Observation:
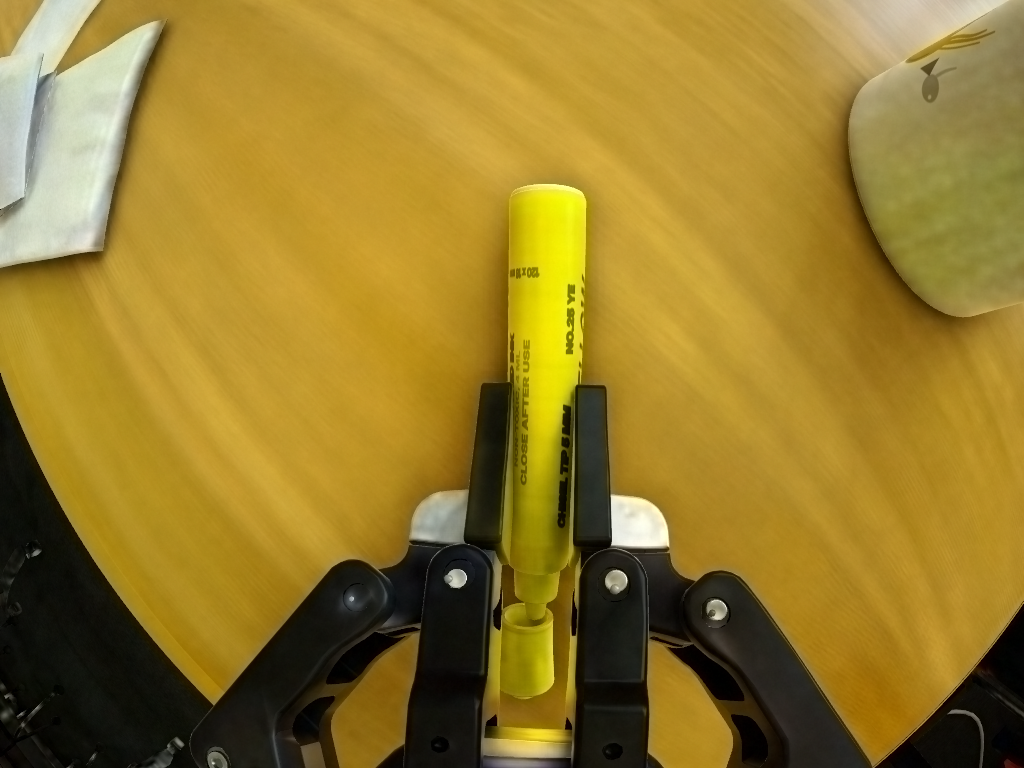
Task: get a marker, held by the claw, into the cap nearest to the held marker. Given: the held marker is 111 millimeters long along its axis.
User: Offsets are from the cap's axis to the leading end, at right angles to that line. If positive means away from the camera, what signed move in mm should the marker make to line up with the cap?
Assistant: +5.2 mm
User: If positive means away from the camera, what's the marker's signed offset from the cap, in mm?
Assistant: -5.2 mm
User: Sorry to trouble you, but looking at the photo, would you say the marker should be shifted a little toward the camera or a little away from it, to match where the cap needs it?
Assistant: away
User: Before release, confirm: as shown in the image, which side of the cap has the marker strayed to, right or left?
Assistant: Right
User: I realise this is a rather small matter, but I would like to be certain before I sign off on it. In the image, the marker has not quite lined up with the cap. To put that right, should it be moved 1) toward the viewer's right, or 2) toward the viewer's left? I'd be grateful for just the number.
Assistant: 2
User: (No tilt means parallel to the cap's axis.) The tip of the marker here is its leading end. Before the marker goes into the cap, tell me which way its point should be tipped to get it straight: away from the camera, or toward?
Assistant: Toward
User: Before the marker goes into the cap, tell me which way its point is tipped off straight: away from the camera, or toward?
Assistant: Away
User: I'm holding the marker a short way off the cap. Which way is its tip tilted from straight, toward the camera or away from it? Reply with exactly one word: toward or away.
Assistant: away
